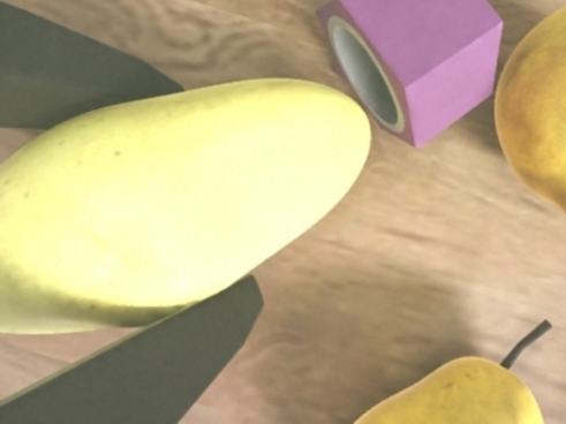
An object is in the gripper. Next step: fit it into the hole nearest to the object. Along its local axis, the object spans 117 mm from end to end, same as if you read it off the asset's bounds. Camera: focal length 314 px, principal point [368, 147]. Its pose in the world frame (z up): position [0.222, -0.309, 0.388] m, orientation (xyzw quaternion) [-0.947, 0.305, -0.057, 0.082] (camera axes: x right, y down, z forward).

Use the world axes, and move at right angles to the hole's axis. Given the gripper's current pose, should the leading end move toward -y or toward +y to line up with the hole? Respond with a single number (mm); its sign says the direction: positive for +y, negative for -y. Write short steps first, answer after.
Move toward the bottom of the picture ≈ -11.4 mm, along [0.00, -0.97, -0.26]
Move further from the camera ≈ 5.7 mm, along [0.00, 0.26, -0.97]
y: -11.4 × -0.97 + 5.7 × 0.26 = 12.5 mm
=> 12.5
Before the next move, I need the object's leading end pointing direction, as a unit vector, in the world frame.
[0.98, -0.21, -0.01]
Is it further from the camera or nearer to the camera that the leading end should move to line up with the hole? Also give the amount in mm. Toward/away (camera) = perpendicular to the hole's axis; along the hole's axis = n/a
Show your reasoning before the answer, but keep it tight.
Leading end at [366, 119], hole at [364, 78]
Gap along the axis ≈ 8.2 mm
Pushed straight in, it lands at [387, 105]
Its miss has a component of 4.7 px nearer to the camera
Scale that way ≈ 0.83 px/mm
Offset = 4.7 / 0.83 = 5.7 mm
=> 5.7 mm further
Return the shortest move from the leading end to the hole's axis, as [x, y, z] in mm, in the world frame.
[0.0, 12.5, -2.6]
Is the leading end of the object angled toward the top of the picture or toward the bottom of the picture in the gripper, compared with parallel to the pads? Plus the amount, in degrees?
1 degree down
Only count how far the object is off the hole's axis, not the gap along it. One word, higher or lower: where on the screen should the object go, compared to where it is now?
higher
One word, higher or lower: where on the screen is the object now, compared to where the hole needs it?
lower
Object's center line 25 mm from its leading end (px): [292, 149]
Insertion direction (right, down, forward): [0.81, -0.57, 0.16]
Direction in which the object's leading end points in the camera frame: [0.91, -0.38, 0.14]
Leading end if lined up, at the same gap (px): [344, 91]
